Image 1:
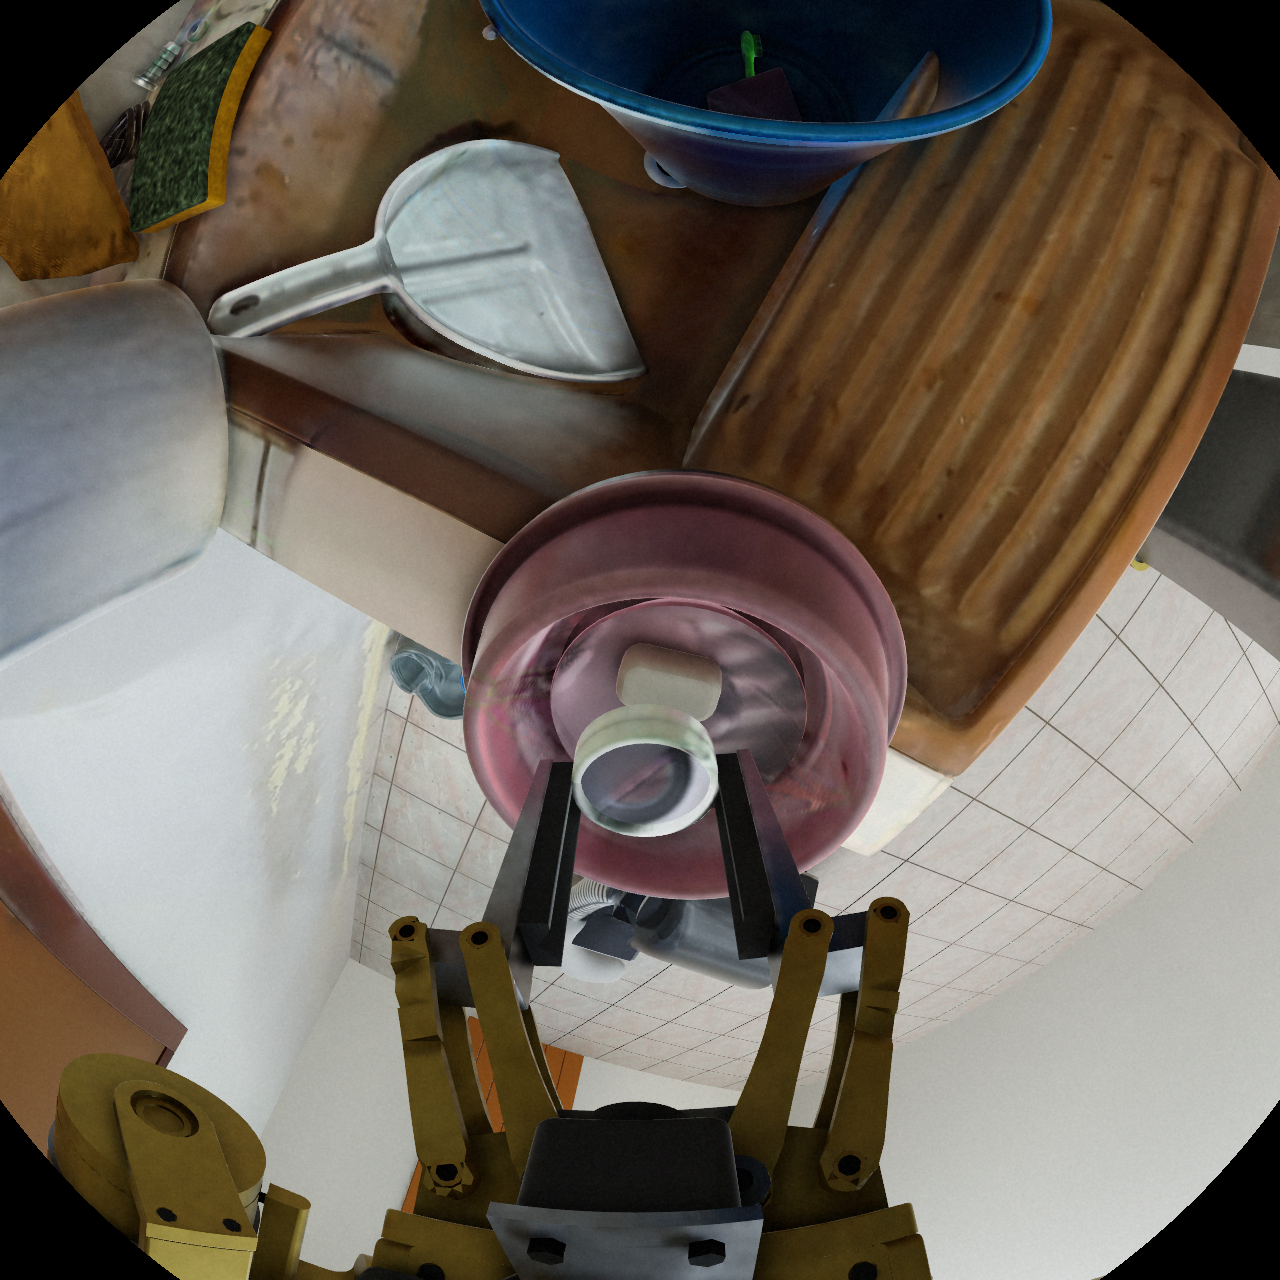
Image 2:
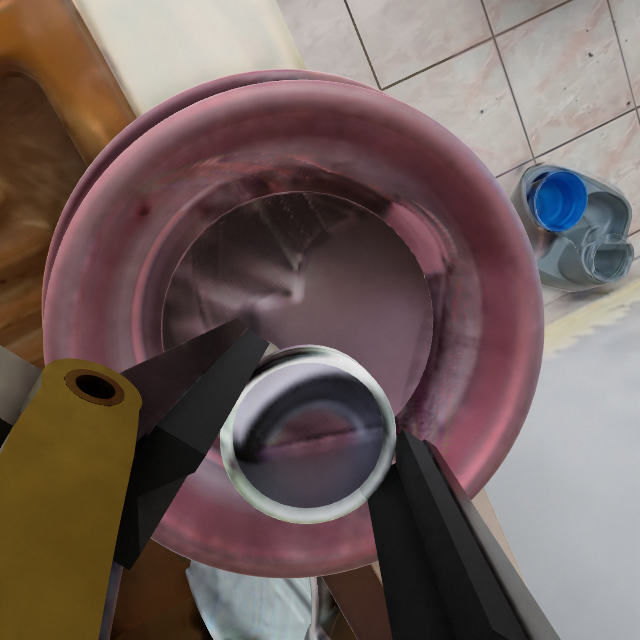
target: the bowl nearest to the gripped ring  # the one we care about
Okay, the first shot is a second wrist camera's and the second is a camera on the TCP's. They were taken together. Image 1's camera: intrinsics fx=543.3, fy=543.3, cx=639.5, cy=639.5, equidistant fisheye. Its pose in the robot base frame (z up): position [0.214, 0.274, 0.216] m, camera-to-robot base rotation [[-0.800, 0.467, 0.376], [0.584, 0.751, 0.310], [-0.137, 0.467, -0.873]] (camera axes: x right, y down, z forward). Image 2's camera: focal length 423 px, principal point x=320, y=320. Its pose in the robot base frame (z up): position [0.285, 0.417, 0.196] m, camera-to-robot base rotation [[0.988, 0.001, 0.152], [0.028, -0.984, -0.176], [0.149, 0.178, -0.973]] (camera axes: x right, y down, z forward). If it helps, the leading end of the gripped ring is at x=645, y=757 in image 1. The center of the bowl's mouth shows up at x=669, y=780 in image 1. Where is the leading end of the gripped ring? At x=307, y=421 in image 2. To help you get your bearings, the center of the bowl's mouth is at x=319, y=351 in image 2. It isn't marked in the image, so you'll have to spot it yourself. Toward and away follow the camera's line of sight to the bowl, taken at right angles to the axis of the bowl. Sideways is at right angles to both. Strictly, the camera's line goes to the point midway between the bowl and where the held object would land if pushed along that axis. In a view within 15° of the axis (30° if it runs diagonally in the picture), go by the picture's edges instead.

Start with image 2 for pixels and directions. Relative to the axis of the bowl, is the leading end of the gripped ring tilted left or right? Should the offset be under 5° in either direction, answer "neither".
neither
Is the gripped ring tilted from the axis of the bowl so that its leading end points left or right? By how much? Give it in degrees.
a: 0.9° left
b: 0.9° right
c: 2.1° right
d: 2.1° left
c
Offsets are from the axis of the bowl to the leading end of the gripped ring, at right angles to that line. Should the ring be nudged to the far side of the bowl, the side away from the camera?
No
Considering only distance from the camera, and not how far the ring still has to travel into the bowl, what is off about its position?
It is too far from the camera
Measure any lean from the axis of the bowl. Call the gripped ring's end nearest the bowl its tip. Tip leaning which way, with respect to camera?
Away from the camera.
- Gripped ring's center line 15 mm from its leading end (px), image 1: x=645, y=788
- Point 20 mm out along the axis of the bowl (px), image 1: x=663, y=818
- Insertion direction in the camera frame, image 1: [0.14, -0.47, 0.87]
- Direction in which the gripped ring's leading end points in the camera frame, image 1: [0.00, -0.51, 0.86]
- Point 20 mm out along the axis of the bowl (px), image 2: x=329, y=369
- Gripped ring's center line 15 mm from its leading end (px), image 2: x=309, y=438
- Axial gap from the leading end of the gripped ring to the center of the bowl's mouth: 10 mm
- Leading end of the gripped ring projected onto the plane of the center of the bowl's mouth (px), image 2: x=303, y=409
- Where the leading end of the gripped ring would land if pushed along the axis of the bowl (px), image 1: x=648, y=740
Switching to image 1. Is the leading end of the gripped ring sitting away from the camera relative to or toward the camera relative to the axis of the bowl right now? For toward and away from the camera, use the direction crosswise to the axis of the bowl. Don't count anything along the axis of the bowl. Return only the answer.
Toward
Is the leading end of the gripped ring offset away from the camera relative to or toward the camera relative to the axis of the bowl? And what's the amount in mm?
Toward, 18 mm
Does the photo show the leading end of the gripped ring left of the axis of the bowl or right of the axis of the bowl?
Left
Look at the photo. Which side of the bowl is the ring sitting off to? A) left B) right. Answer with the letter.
A
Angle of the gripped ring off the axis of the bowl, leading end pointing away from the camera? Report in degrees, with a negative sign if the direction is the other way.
-1.5
